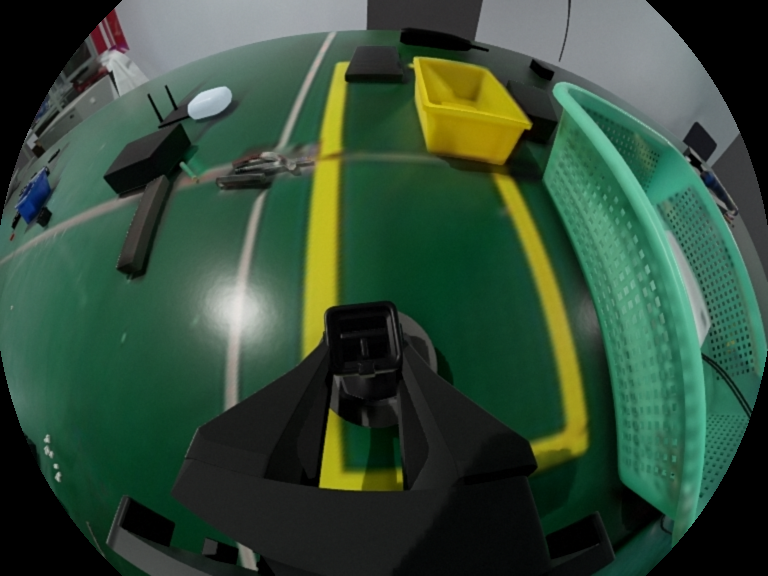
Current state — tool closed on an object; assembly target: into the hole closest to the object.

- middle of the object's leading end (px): [365, 347]
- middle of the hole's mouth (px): [375, 365]
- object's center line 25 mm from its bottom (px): [362, 335]
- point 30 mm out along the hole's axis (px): [377, 356]
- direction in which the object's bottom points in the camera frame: [-0.03, 0.40, 0.92]
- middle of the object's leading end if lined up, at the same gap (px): [376, 364]
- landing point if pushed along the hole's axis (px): [365, 349]
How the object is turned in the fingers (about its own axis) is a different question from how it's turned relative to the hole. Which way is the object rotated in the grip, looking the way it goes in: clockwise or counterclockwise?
counterclockwise
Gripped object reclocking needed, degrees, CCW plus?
-9.0°
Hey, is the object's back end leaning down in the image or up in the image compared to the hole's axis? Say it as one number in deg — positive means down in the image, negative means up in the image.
0.0
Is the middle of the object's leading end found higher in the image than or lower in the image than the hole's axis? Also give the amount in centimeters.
higher, 0.79 cm
